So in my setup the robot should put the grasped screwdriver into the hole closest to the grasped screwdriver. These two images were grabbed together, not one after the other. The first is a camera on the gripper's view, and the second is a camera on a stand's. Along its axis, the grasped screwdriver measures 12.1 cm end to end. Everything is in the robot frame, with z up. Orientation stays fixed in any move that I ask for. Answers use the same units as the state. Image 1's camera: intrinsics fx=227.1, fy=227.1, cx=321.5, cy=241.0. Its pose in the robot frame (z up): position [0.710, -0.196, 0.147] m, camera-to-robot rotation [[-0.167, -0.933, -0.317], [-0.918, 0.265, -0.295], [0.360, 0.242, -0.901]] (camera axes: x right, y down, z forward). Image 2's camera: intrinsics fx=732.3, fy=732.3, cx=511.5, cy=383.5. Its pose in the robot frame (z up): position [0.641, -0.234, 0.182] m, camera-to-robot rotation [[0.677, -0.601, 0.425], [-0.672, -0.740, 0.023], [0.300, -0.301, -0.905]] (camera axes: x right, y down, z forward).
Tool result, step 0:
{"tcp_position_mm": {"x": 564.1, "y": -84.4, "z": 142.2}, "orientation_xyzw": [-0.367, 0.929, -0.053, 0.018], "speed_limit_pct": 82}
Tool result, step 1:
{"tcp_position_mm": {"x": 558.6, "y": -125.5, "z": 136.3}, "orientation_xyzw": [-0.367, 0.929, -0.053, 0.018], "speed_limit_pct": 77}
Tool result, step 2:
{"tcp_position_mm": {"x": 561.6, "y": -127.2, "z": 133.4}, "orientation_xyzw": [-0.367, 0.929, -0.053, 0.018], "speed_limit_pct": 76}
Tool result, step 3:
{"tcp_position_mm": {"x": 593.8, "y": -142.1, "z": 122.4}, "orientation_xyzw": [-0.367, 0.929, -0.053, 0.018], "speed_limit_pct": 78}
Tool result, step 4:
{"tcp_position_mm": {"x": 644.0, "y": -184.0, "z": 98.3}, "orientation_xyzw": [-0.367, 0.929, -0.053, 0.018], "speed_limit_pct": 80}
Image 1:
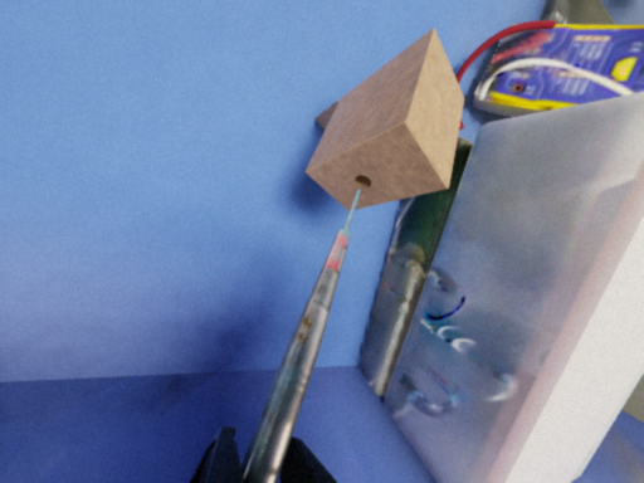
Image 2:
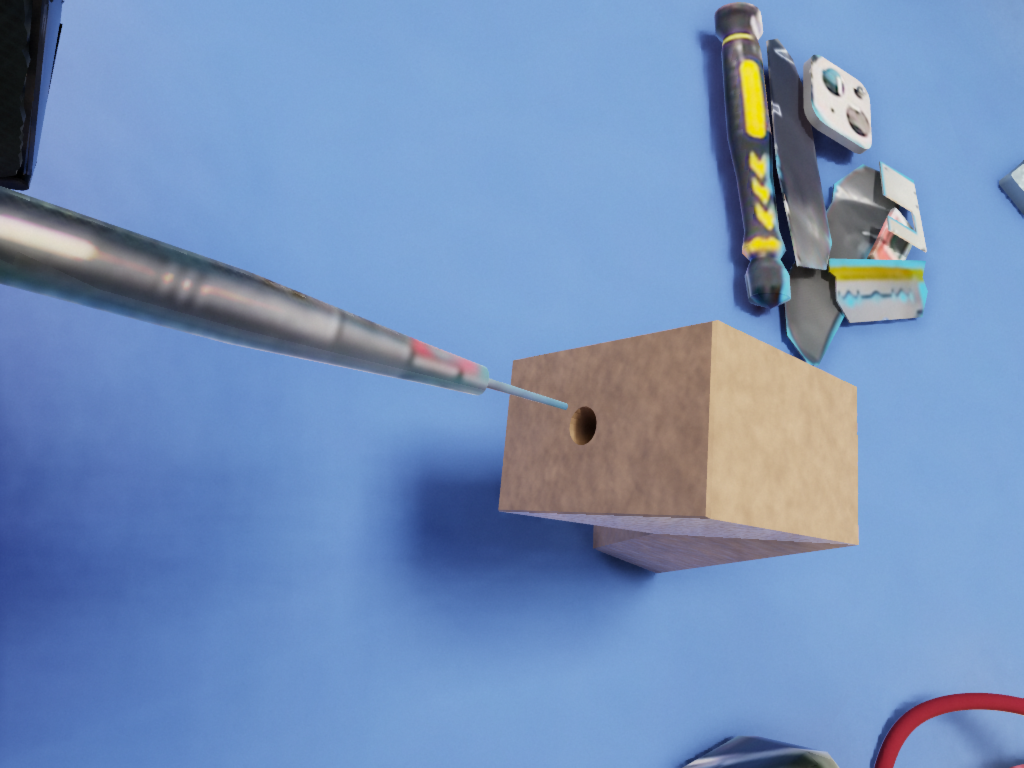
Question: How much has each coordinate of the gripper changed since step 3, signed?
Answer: {"x": 50.2, "y": -41.9, "z": -24.1}
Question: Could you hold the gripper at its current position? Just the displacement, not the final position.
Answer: {"x": 0.0, "y": 0.0, "z": 0.0}
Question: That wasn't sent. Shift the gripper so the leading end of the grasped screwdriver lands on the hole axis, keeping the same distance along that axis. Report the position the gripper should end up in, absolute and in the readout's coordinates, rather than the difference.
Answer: {"x": 642.2, "y": -184.5, "z": 96.2}
